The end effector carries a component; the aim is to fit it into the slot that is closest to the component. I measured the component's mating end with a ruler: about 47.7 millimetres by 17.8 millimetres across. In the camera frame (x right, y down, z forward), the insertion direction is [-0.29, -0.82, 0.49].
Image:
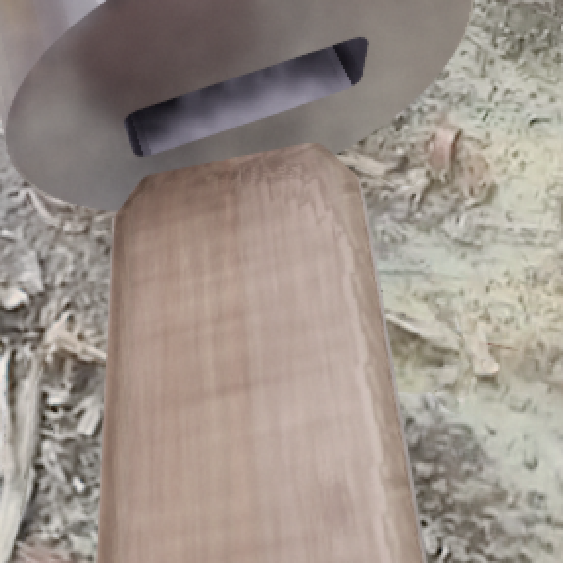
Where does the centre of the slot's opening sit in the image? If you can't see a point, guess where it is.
(247, 99)
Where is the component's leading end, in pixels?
(236, 177)
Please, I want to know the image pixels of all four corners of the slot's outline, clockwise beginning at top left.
(118, 116), (369, 33), (362, 84), (137, 159)
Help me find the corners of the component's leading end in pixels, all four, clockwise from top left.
(130, 177), (325, 137), (341, 177), (157, 212)
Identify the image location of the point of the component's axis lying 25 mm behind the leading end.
(243, 297)
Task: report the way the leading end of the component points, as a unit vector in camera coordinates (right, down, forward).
[-0.02, -0.79, 0.61]
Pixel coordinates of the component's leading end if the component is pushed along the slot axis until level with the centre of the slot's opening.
(217, 126)
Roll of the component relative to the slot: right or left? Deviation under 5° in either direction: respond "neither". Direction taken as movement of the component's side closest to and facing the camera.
left
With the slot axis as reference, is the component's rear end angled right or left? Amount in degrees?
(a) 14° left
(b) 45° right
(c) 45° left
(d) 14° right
a
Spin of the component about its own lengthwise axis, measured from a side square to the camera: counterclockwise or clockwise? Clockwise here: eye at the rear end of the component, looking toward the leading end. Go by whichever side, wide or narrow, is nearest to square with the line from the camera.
counterclockwise
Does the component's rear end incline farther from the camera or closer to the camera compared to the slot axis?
closer
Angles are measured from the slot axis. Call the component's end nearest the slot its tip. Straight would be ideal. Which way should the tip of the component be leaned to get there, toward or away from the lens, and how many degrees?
Toward the lens, 10°
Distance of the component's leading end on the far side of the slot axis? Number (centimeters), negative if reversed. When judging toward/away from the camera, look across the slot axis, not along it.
+0.6
